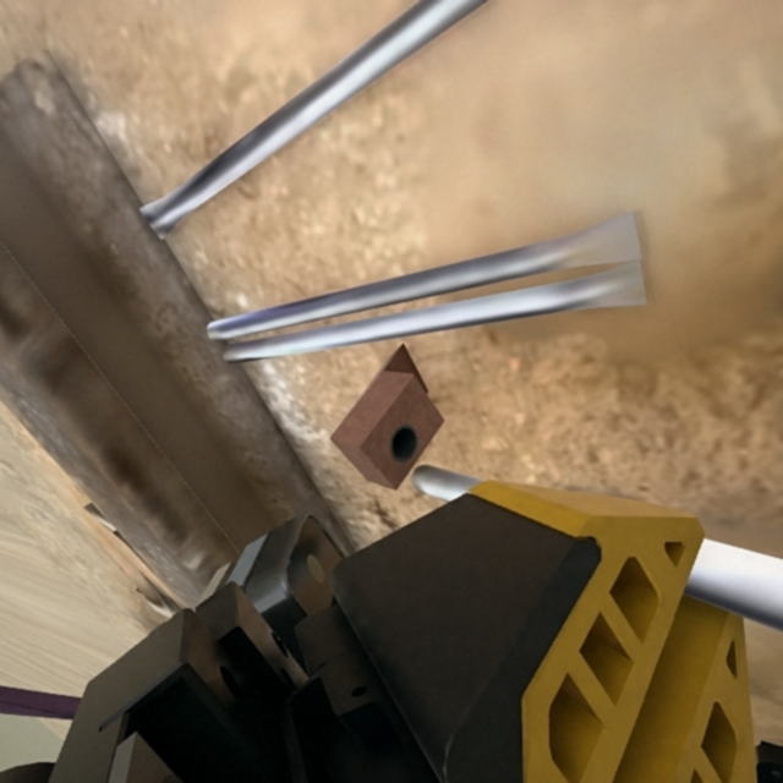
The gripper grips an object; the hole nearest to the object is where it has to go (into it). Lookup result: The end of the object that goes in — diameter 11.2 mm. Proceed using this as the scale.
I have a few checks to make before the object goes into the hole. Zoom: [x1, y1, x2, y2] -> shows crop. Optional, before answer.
[370, 410, 530, 570]
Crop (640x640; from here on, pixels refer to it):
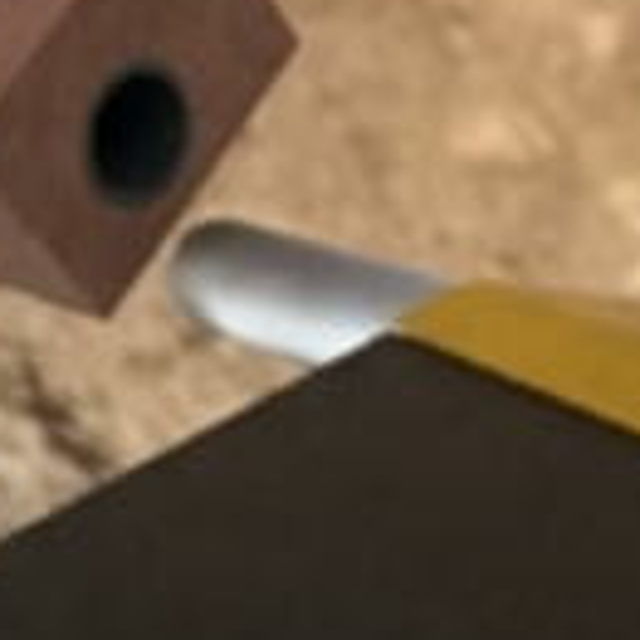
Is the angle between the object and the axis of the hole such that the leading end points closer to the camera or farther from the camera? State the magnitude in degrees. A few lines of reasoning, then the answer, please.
Leading end at x=218, y=273
30 mm back along its center line: x=360, y=320
If it were straight, that would be at x=450, y=345
The difference has a component of 74.9 px closer to the camera
At about 6.91 px/mm, that's 74.9 / 6.91 = 10.8 mm
Its back end leans asin(10.8 / 30) = 21° that way, so its leading end points farther from the camera
Final answer: farther, 21°
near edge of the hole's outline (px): x=93, y=120
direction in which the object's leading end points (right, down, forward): [-0.36, 0.01, 0.93]
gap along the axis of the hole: 13.7 mm
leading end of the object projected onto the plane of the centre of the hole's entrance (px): x=127, y=245
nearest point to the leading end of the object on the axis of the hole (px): x=230, y=157
